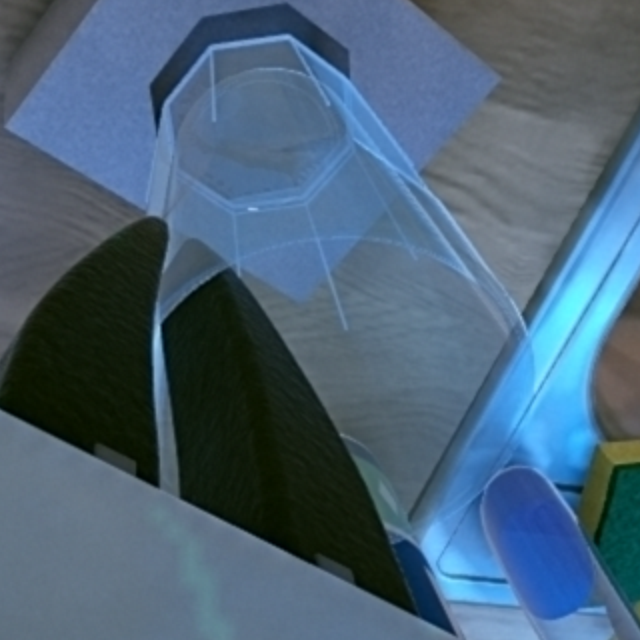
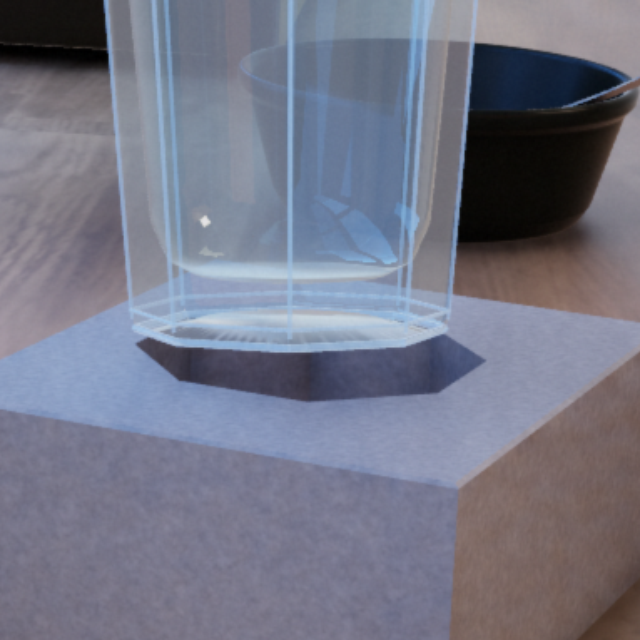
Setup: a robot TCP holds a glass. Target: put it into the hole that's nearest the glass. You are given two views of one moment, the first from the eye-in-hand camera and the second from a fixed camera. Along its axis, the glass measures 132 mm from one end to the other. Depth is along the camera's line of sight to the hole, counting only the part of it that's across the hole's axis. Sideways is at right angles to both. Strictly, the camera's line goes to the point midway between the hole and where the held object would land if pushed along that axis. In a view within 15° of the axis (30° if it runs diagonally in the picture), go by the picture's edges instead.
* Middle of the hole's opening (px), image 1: [254, 105]
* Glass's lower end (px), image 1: [259, 124]
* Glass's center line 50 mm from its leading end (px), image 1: [278, 200]
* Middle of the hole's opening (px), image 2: [310, 352]
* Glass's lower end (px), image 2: [290, 333]
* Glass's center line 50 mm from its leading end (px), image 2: [291, 77]
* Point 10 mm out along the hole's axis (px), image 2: [312, 303]
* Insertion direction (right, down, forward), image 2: [-0.05, 0.96, 0.27]
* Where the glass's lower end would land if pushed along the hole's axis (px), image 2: [289, 353]
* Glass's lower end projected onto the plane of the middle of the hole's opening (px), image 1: [256, 118]
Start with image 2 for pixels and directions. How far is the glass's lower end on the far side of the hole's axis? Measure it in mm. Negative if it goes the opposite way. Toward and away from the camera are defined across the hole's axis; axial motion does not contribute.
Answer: -2.0
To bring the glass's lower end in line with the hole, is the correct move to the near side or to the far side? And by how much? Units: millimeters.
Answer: Far side, 2.0 mm
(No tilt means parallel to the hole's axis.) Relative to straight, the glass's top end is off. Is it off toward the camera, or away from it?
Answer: away
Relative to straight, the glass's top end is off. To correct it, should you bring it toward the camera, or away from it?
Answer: toward
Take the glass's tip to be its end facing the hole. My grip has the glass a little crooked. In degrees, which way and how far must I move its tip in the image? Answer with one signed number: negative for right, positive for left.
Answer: 2°
